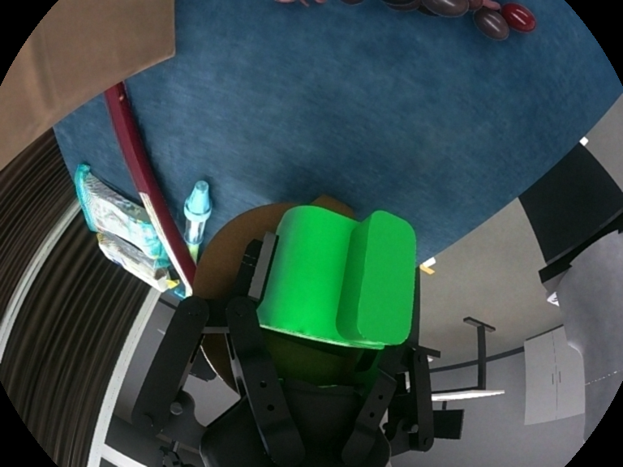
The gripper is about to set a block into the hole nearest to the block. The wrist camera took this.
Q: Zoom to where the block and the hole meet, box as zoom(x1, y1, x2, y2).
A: zoom(210, 160, 450, 400)
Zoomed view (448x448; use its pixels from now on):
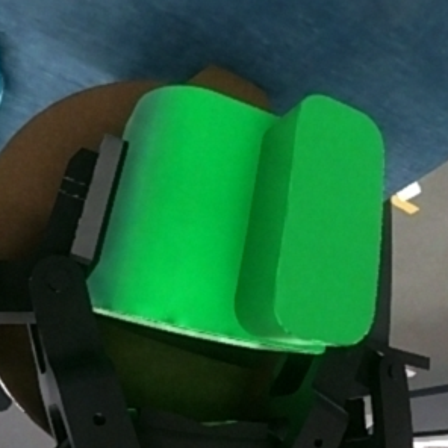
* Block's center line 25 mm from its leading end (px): [222, 223]
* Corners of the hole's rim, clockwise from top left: [139, 149], [283, 215], [257, 371], [79, 312]
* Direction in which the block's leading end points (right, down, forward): [-0.33, 0.37, 0.87]
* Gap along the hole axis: 7.4 mm
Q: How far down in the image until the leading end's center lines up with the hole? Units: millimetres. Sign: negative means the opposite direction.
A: 4.5
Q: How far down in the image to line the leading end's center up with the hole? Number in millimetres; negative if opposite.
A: 4.5
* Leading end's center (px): [191, 238]
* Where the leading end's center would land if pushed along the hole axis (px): [182, 245]
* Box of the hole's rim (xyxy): [79, 149, 283, 371]
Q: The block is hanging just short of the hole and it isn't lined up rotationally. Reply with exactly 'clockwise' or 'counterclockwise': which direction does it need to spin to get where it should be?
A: clockwise
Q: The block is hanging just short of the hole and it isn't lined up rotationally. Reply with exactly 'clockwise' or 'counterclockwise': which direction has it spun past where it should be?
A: counterclockwise
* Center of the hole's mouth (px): [196, 259]
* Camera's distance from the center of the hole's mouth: 15.1 cm
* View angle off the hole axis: 30°
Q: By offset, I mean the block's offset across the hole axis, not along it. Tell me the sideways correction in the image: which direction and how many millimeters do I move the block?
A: Right, 5.2 mm
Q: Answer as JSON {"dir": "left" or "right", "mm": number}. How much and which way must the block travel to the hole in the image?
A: {"dir": "right", "mm": 5.2}
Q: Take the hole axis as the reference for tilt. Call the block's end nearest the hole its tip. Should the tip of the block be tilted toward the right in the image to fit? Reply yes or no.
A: no
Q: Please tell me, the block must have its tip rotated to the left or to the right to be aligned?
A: To the left.
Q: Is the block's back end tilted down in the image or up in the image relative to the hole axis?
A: Down
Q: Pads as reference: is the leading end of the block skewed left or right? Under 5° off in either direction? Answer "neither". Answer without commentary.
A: neither
